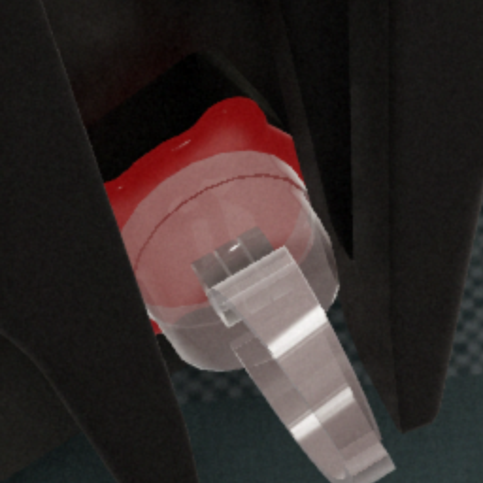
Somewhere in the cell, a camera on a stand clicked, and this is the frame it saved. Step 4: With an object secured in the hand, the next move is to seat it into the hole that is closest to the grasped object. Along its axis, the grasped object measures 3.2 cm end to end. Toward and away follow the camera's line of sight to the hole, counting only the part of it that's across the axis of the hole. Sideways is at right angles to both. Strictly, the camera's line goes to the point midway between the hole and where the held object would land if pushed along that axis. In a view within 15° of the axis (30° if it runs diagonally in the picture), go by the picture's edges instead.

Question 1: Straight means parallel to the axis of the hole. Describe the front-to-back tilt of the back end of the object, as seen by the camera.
Leaning away from the camera
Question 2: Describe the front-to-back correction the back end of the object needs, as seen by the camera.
Leaning toward the camera
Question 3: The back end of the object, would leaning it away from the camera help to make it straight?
No
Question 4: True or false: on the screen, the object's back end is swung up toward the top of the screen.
False
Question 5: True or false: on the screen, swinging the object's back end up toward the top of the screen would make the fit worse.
False
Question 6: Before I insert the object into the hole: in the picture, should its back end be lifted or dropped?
Lifted
